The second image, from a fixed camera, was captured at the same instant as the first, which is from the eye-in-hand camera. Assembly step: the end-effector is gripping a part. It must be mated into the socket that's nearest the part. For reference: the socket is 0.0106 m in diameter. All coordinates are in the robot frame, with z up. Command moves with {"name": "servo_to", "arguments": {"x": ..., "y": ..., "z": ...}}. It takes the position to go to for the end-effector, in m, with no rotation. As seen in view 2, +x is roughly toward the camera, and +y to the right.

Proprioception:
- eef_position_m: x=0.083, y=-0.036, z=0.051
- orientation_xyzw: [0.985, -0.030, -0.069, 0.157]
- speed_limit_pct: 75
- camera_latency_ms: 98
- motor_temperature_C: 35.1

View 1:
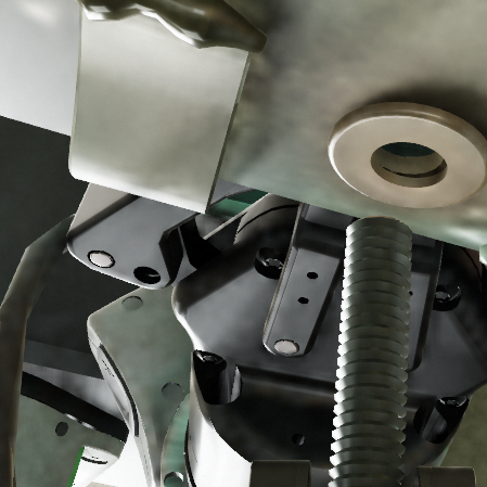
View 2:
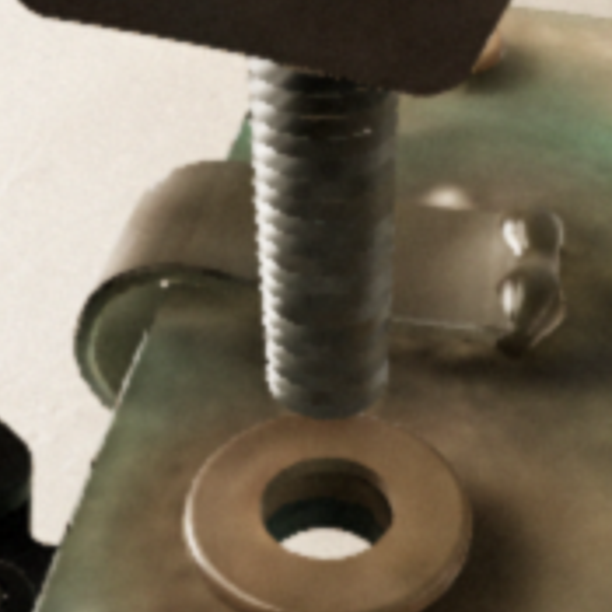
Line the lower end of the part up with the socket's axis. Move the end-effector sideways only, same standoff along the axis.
{"name": "servo_to", "arguments": {"x": 0.086, "y": -0.036, "z": 0.051}}
